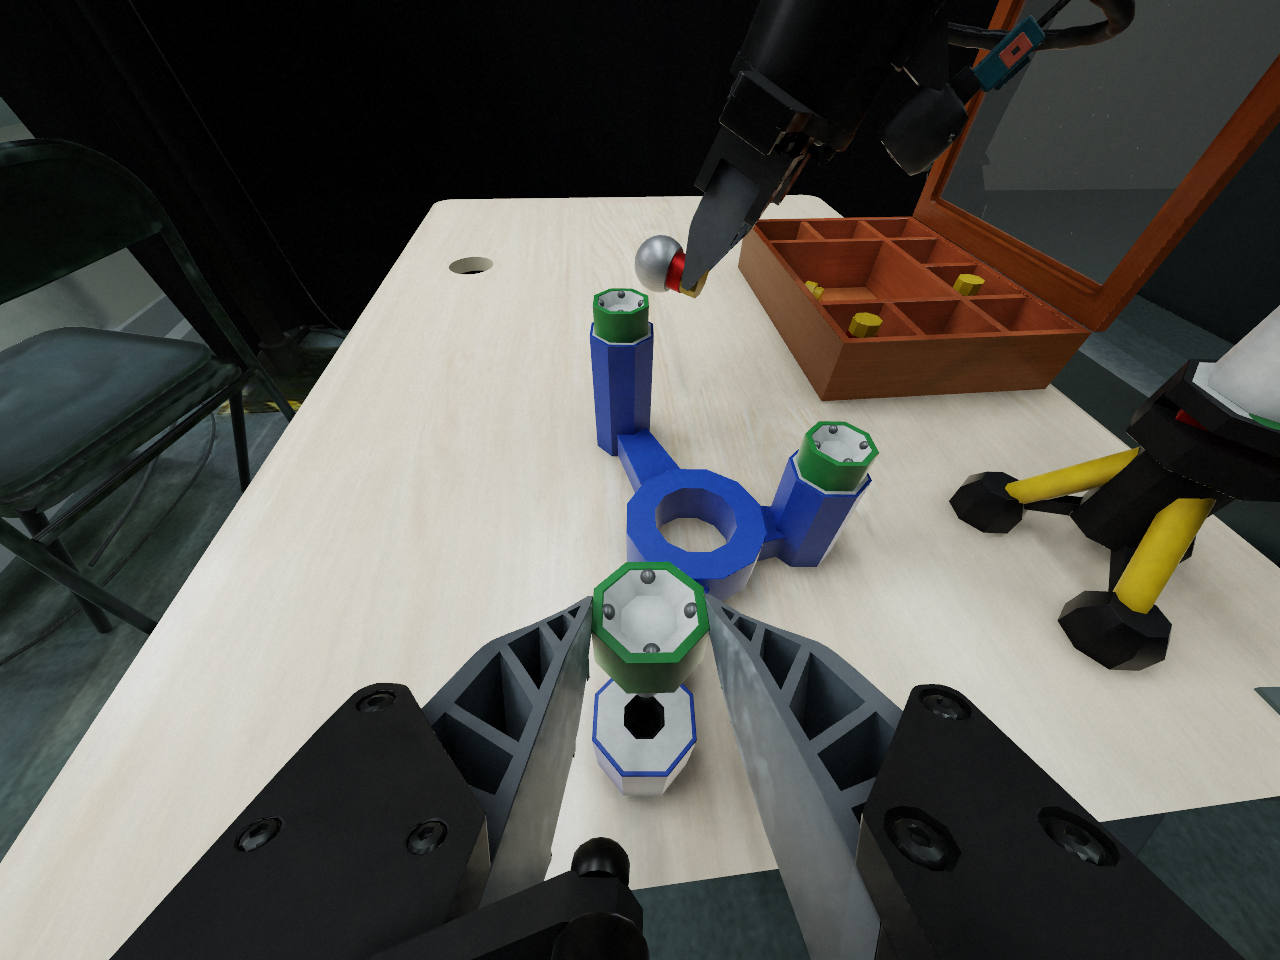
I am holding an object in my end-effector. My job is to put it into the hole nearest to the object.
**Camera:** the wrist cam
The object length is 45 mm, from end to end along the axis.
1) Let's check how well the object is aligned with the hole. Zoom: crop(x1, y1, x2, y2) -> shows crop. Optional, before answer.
crop(550, 600, 730, 780)
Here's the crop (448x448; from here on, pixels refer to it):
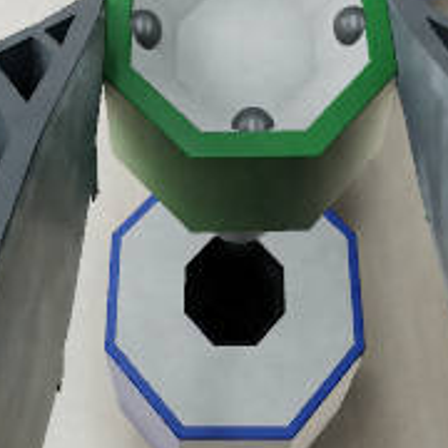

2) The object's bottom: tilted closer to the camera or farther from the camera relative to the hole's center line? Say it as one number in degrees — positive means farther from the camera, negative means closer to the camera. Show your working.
Bottom at [239, 206]
30 mm back along its center line: [244, 90]
If it were straight, that would be at [246, 114]
The difference has a component of 24.4 px farther from the camera
At about 8.66 px/mm, that's 24.4 / 8.66 = 2.8 mm
Its rear end leans asin(2.8 / 30) = 5° that way, so its bottom points closer to the camera
Final answer: -5

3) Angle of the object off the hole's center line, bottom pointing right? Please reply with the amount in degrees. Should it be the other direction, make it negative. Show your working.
Bottom at [239, 206]
30 mm back along its center line: [244, 90]
If it were straight, that would be at [246, 114]
The difference has a component of 3.3 px left
At about 8.85 px/mm, that's 3.3 / 8.85 = 0.4 mm
Its rear end leans asin(0.4 / 30) = 1° that way, so its bottom points right
Final answer: 1

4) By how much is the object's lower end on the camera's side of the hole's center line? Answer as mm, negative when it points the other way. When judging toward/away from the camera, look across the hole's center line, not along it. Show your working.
Bottom at [239, 206], hole at [234, 289]
Gap along the axis ≈ 19.5 mm
Pushed straight in, it lands at [235, 252]
Its miss has a component of 37.3 px farther from the camera
Scale that way ≈ 7.54 px/mm
Offset = 37.3 / 7.54 = 4.9 mm
Final answer: -4.9
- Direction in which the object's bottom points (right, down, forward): [-0.01, 0.74, 0.67]
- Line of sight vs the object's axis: 24°
